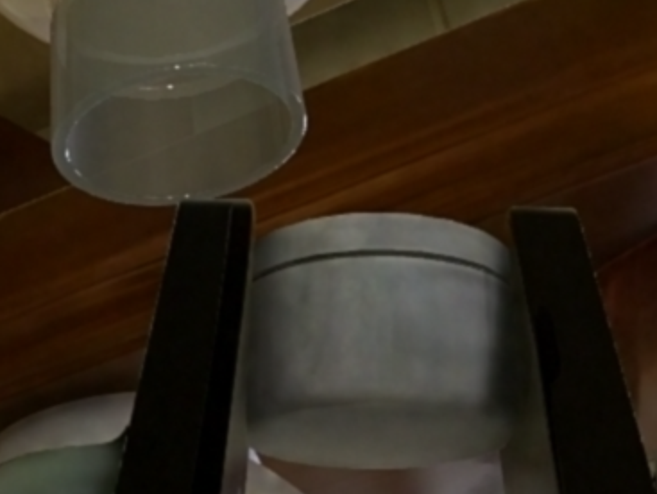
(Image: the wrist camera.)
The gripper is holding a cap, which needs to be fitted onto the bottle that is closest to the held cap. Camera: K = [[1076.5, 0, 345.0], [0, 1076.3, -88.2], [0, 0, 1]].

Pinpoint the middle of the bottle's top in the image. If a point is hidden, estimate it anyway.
(182, 142)
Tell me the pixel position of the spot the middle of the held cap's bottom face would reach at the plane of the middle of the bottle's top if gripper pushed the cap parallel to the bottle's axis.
(345, 129)
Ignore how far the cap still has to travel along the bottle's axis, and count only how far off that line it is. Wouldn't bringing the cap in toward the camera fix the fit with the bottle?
Yes
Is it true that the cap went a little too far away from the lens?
Yes
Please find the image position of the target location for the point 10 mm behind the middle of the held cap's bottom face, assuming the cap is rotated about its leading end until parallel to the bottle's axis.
(397, 370)
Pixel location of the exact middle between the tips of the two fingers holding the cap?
(376, 272)
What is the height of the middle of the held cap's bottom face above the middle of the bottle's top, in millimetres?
15.6
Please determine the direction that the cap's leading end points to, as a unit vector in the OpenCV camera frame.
[0.00, -0.77, 0.63]
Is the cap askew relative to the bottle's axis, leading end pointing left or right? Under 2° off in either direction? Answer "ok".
right
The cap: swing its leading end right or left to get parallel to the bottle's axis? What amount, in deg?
11° left
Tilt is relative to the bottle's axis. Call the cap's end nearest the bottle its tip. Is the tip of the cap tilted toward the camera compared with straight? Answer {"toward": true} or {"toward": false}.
{"toward": true}
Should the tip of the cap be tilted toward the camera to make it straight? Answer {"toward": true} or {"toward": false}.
{"toward": false}
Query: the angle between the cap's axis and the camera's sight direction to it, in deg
69
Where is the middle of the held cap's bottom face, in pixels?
(375, 266)
